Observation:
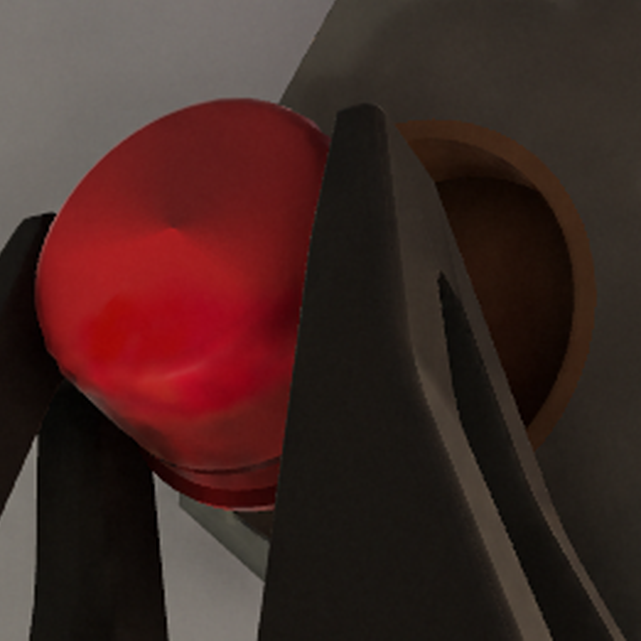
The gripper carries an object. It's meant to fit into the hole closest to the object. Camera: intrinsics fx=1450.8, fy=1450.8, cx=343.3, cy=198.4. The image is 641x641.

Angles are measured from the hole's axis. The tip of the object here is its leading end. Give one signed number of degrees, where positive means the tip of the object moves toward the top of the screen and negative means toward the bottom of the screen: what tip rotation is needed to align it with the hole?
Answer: 14

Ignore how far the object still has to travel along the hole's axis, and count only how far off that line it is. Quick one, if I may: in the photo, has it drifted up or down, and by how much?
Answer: Down, 8 mm

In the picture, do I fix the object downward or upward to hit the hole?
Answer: Fix it upward in the picture.

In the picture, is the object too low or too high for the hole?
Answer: It's too low in the picture.
